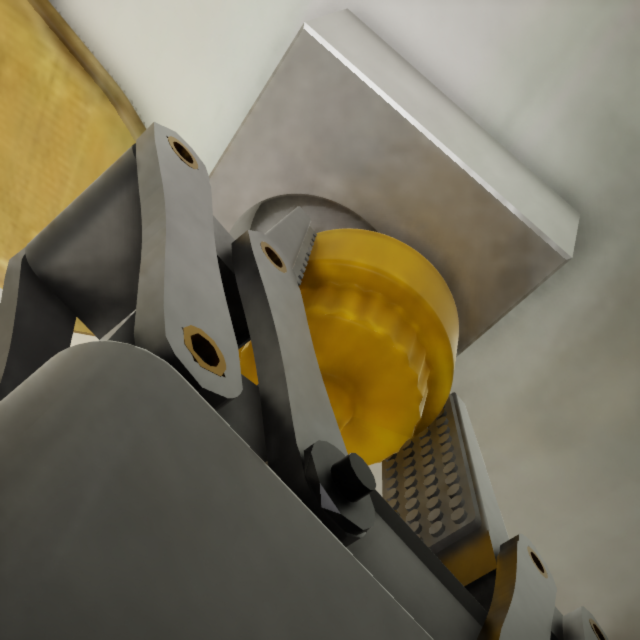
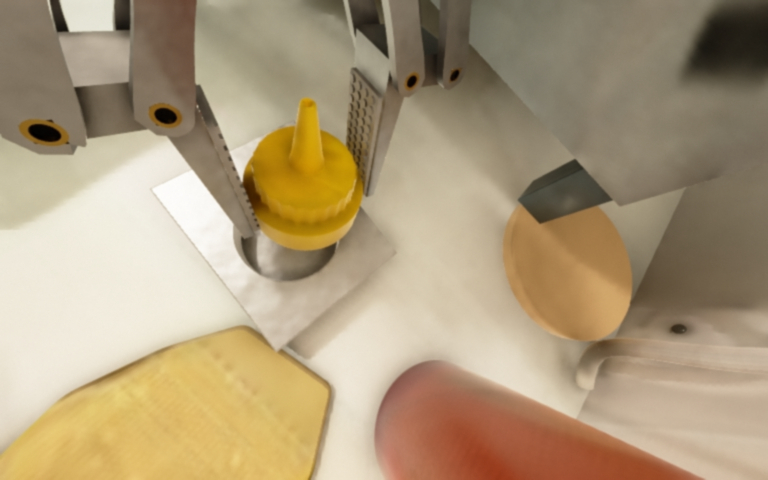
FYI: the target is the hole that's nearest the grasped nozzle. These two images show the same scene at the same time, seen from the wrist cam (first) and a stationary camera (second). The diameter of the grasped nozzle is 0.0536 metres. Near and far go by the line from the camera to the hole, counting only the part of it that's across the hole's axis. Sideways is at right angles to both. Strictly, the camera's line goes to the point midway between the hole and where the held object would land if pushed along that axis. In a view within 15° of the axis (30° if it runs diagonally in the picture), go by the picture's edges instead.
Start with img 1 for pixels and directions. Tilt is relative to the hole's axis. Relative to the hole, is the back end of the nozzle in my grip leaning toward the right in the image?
Yes
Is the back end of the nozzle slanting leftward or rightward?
It slants rightward.
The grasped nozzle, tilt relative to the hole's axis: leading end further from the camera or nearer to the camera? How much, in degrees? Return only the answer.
Further, 5°
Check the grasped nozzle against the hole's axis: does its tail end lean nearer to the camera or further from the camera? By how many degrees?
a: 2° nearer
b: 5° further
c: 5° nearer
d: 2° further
c
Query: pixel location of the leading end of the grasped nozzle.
(355, 323)
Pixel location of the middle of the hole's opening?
(309, 289)
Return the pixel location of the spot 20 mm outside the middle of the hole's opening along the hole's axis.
(279, 323)
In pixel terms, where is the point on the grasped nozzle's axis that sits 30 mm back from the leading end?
(330, 386)
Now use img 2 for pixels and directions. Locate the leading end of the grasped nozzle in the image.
(306, 203)
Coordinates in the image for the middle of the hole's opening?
(289, 230)
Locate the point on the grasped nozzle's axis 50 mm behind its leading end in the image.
(307, 136)
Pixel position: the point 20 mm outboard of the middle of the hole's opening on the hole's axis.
(286, 219)
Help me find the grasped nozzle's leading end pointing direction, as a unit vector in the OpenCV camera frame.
[-0.28, 0.35, 0.89]
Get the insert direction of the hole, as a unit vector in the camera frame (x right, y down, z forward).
[-0.27, 0.21, 0.94]
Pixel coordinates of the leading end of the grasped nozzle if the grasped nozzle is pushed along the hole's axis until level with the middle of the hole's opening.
(306, 207)
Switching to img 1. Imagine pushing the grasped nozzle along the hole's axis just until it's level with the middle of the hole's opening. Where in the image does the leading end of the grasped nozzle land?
(362, 312)
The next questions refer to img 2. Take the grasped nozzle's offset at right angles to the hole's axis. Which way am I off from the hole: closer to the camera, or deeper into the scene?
Deeper into the scene.
